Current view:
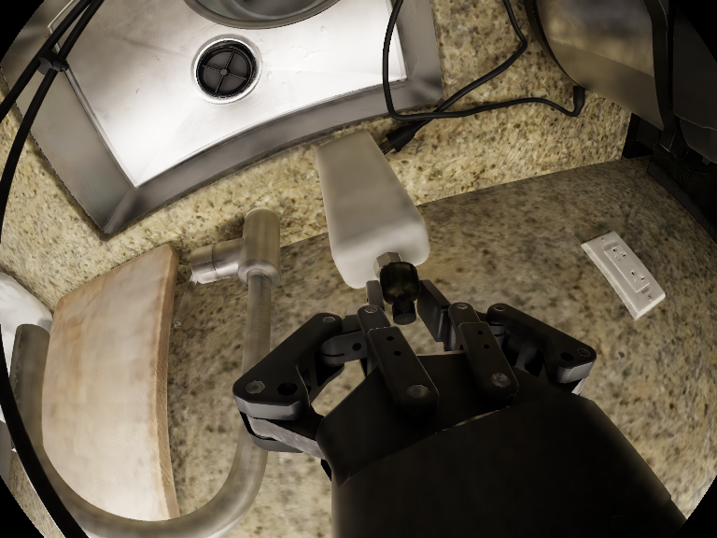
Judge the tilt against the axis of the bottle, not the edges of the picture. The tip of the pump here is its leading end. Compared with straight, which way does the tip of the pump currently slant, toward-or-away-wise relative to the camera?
Toward the camera
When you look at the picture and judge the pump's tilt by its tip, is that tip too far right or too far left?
The tip is too far right.
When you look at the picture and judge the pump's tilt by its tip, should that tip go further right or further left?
The tip should go further left.
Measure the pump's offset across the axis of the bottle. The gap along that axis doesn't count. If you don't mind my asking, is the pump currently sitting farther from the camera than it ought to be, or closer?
closer
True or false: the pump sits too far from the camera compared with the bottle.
False
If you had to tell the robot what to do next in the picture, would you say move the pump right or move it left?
I'd say move it left.
